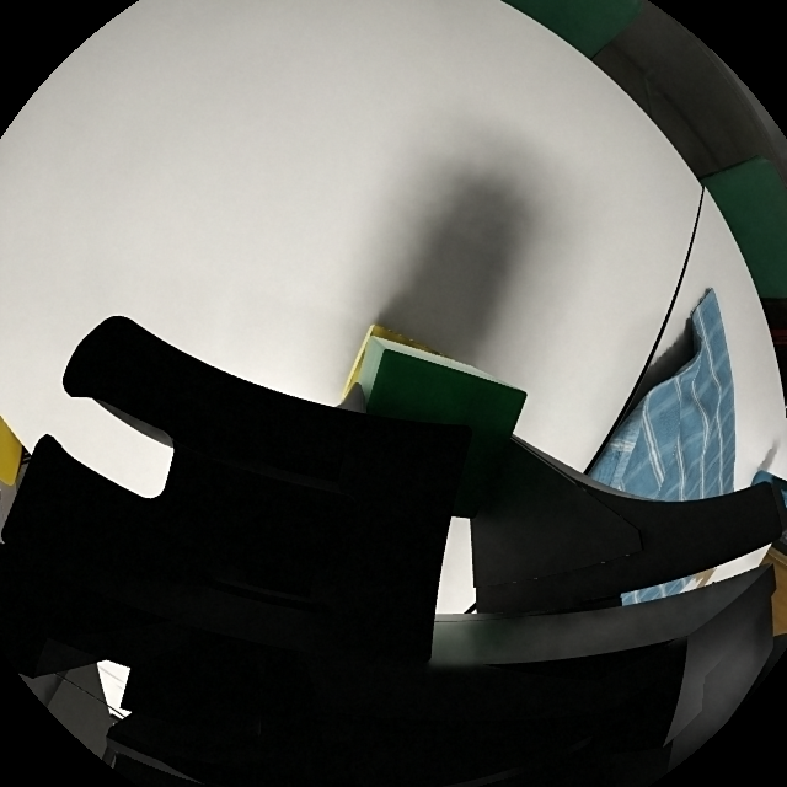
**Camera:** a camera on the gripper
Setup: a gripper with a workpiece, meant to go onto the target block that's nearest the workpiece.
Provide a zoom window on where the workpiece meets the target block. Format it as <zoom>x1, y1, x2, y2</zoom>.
<zoom>300, 280, 550, 530</zoom>
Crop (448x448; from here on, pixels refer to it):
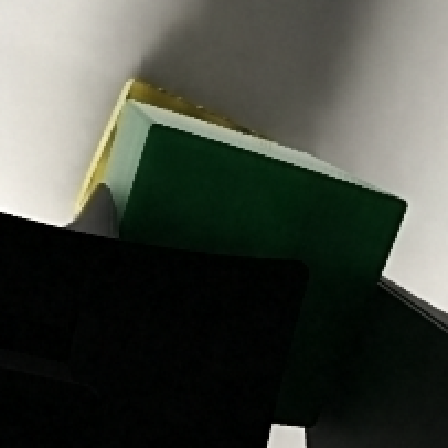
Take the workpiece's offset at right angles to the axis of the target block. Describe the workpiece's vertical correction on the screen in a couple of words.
Move it up
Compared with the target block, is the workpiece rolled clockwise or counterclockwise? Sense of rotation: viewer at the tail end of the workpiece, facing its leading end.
counterclockwise
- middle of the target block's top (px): [176, 184]
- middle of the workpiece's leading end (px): [192, 220]
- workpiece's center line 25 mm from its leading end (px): [214, 253]
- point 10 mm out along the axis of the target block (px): [180, 190]
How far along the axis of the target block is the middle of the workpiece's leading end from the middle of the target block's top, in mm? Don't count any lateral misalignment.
Unclear when looking along the axis: about 24 to 43 mm. A look from the side would settle it.
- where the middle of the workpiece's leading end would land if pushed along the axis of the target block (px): [175, 195]
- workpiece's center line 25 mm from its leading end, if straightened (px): [210, 247]
